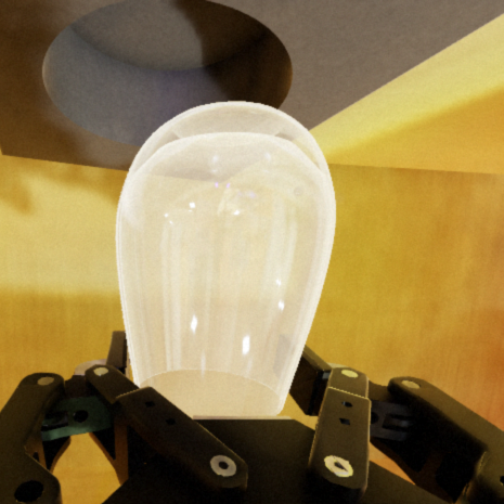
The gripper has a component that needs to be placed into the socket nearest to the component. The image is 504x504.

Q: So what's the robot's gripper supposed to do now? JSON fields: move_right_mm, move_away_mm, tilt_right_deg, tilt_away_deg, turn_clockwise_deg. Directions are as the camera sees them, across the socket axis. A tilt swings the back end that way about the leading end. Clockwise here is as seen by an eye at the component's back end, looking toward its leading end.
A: {"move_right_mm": -23.3, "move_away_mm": 0.8, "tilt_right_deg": 1, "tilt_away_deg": -4, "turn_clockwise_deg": 0}

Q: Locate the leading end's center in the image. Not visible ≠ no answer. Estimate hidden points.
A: (226, 127)

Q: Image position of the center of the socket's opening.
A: (166, 99)

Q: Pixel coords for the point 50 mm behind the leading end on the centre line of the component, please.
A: (216, 264)

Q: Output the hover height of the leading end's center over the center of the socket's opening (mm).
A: 11 mm

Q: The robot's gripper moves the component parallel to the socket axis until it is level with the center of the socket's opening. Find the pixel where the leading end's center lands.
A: (228, 96)
